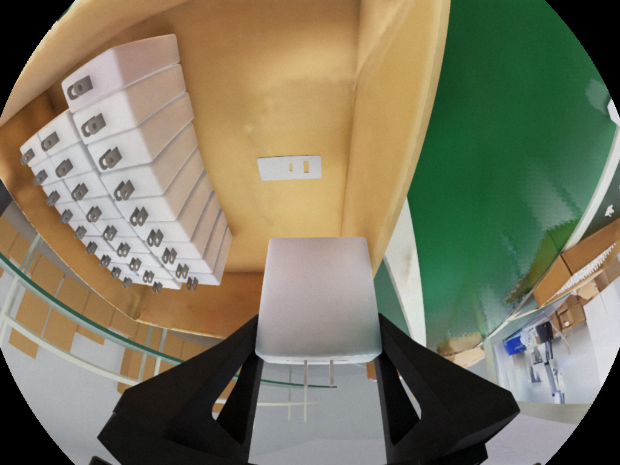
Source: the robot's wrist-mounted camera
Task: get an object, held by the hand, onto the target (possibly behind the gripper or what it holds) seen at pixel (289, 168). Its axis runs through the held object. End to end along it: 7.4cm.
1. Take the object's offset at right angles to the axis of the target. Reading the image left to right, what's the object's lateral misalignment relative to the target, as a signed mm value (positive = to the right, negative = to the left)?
+21.8 mm
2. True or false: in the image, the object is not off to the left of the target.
True
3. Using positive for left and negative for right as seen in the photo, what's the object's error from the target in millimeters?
-21.8 mm
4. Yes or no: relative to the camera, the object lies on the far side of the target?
Yes
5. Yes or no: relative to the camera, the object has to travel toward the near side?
Yes
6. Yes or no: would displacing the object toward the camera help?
Yes
